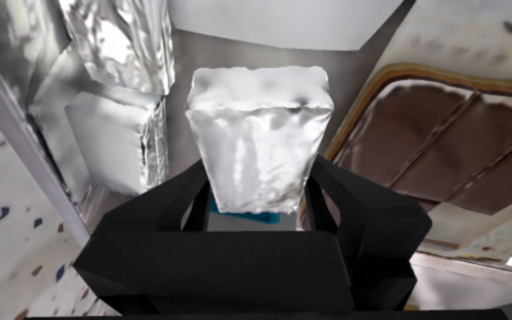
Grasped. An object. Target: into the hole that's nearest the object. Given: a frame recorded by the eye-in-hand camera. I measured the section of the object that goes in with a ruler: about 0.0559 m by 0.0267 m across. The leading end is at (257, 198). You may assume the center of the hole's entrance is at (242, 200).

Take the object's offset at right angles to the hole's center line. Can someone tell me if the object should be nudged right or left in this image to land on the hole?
It should be nudged left.
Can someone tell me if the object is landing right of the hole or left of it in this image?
It's landing right of it.
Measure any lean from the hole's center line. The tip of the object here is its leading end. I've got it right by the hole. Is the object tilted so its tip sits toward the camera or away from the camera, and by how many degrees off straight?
Tip away from the camera, 12°
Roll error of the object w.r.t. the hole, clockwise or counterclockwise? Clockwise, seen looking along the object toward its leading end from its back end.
counterclockwise
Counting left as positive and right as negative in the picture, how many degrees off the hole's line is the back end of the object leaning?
8°
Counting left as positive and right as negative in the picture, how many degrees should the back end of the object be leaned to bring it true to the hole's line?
-8°
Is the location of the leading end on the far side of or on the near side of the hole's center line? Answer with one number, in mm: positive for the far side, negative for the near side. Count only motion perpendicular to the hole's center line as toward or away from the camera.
-10.4
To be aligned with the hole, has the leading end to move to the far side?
yes
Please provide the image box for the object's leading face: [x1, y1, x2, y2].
[220, 183, 295, 214]
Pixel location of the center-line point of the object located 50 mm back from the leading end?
(258, 162)
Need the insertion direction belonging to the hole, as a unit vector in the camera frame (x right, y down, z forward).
[-0.19, 0.66, 0.73]
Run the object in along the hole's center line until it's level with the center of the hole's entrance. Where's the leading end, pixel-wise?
(251, 215)
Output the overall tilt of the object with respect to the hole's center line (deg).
14 deg
